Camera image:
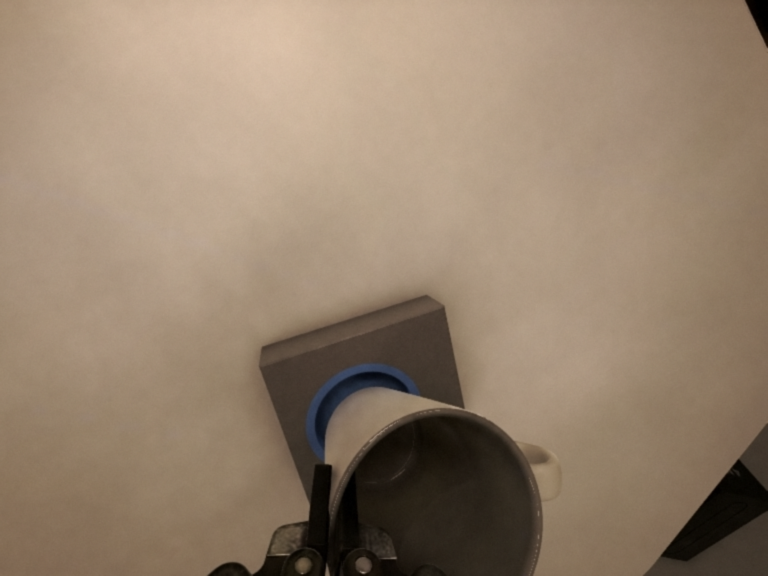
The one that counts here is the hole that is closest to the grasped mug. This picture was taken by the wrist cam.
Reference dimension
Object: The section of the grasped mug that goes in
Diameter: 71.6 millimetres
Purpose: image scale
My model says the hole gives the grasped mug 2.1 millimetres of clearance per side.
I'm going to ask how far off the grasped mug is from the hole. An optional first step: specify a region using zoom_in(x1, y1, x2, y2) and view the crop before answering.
zoom_in(230, 256, 550, 576)
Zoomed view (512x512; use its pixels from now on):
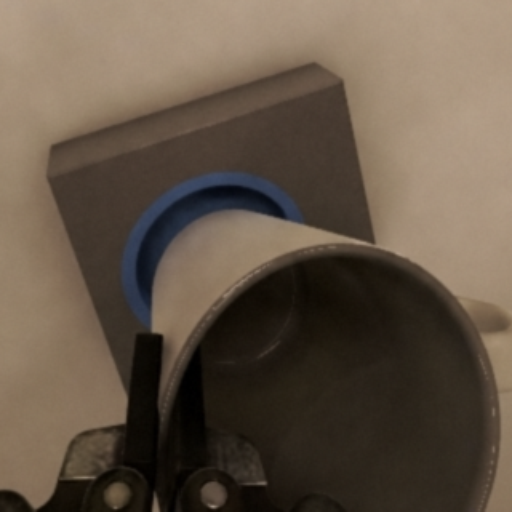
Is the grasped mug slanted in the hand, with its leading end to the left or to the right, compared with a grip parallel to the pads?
Left
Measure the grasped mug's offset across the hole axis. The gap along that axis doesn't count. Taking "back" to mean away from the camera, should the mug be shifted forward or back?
forward
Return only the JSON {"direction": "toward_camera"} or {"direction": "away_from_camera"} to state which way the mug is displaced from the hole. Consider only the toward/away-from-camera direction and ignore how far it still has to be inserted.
{"direction": "away_from_camera"}
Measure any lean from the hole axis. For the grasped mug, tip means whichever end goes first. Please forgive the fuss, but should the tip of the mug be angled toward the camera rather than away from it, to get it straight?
Yes
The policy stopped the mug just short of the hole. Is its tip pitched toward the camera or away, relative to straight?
Its tip is pitched away from the camera.
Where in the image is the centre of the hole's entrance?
[218, 261]
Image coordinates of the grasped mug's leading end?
[231, 290]
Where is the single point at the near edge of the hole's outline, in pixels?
[191, 192]
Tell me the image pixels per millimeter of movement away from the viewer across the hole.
1.9
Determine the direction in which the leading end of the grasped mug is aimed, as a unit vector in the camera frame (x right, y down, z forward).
[-0.22, 0.14, 0.97]
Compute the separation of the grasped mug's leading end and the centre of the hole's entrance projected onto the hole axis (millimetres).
14.8
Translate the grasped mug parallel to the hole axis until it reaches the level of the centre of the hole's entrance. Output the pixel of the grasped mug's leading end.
[224, 271]
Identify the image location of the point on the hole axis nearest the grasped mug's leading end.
[226, 279]
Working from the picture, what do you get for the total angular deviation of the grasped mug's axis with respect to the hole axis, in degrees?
20
